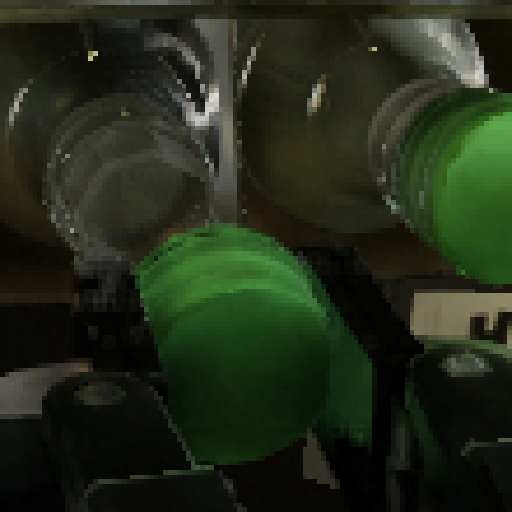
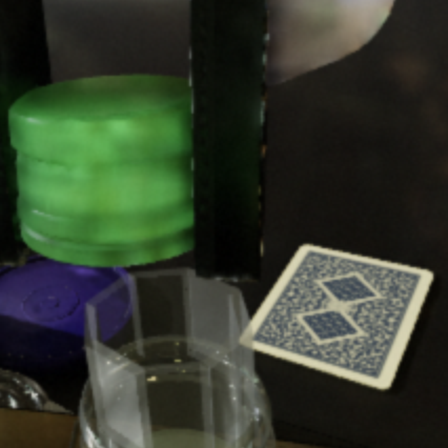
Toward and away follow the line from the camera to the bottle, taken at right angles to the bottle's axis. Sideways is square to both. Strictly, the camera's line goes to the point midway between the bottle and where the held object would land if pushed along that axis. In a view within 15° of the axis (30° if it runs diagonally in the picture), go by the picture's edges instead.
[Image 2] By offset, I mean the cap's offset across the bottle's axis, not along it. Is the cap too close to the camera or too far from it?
Too far
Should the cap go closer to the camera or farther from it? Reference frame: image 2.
Closer
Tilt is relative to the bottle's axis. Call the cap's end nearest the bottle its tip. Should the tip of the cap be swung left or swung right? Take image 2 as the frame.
It should be swung right.
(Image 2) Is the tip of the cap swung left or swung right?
It's swung left.
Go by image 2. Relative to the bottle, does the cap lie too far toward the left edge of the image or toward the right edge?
It lies too far toward the left edge.
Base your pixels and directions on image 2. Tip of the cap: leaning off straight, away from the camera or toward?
Toward
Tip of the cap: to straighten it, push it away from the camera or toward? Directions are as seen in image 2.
Away
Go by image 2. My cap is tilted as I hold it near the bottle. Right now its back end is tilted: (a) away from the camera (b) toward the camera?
a
